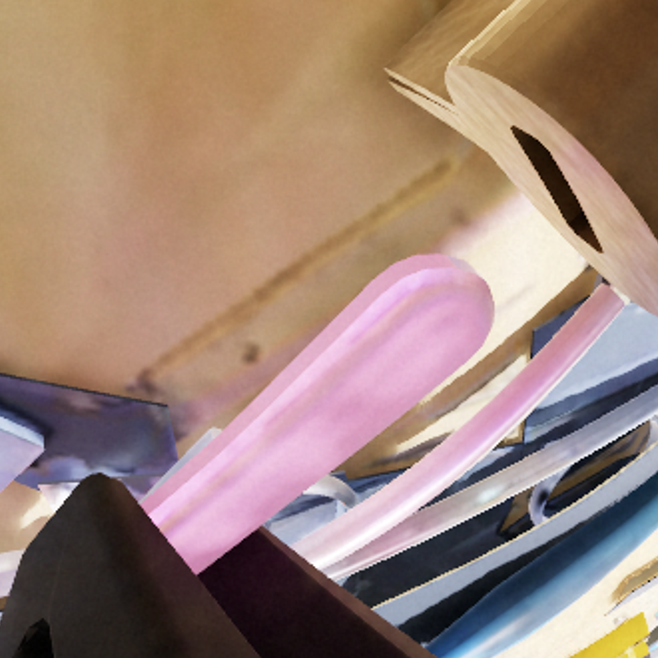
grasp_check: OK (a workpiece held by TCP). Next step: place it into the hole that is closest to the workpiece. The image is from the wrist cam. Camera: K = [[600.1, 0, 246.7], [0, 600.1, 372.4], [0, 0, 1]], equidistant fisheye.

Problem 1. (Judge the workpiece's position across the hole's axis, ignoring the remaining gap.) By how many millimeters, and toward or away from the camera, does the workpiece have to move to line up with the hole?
2.9 mm toward the camera.

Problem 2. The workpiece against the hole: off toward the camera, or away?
away
